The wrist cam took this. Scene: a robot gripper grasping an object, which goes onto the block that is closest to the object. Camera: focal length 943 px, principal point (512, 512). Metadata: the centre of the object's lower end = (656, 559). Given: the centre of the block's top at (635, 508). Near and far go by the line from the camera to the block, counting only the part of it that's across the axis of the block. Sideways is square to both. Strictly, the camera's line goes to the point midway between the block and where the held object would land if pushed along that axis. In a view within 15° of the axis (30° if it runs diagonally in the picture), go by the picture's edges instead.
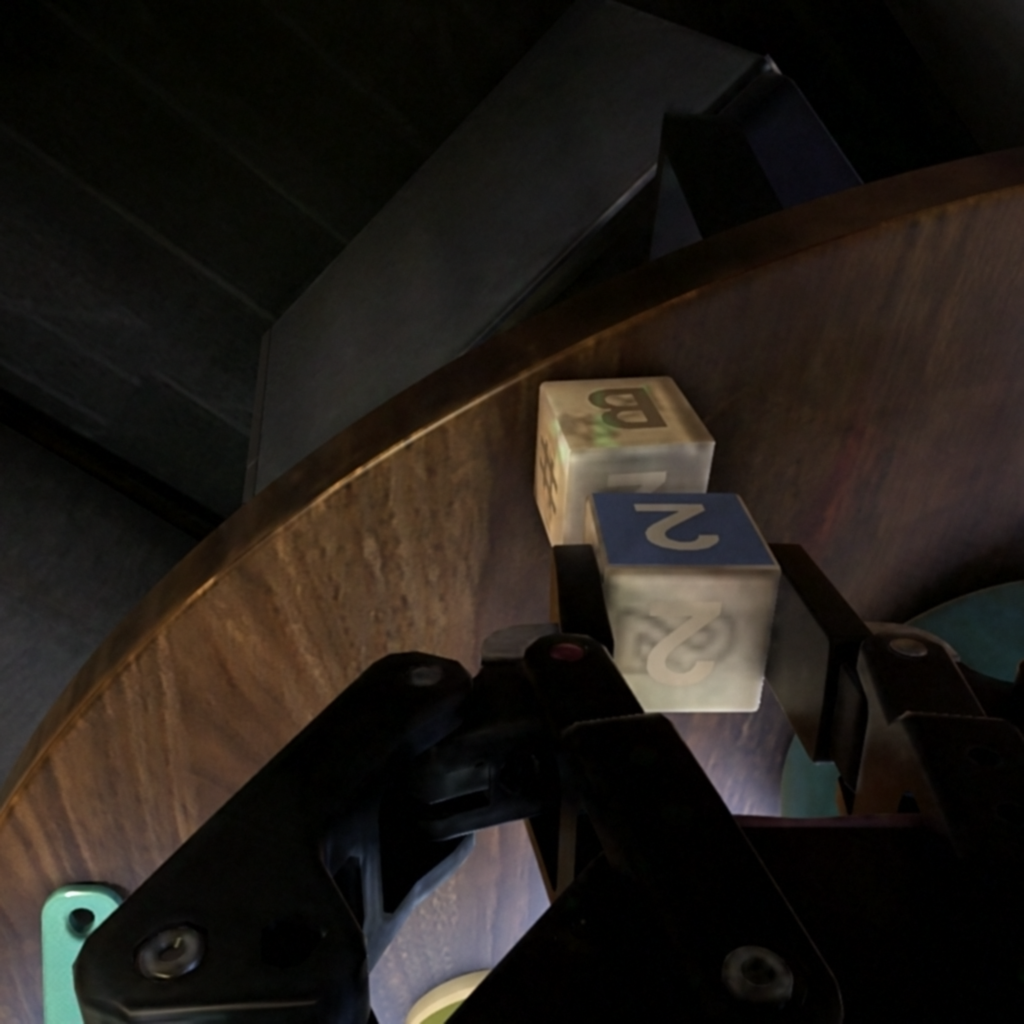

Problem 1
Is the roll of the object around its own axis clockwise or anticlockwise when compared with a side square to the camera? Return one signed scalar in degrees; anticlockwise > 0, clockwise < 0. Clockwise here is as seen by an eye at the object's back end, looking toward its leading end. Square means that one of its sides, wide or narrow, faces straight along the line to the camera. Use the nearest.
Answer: -20.8
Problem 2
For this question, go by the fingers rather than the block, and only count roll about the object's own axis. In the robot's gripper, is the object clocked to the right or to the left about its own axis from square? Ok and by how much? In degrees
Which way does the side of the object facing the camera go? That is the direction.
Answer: Right, 0.5°
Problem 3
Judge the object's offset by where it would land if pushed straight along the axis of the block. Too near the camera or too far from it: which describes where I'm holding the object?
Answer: Too far from it.
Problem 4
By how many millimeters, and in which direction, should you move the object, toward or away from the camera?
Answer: 6.7 mm toward the camera
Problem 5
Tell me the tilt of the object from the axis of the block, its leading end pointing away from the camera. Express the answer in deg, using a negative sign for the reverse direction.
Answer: 10.6
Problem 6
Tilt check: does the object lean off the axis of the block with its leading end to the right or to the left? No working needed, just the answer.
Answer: Right
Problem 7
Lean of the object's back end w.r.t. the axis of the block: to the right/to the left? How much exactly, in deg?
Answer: Left, 3.8°
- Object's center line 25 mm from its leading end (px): (679, 629)
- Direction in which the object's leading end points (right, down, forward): [-0.03, -0.44, 0.90]
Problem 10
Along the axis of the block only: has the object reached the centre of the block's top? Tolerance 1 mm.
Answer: No
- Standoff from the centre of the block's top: 8.7 mm
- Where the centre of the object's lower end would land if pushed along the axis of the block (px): (643, 533)
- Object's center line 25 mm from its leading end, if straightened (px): (697, 644)
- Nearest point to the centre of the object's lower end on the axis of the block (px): (648, 533)
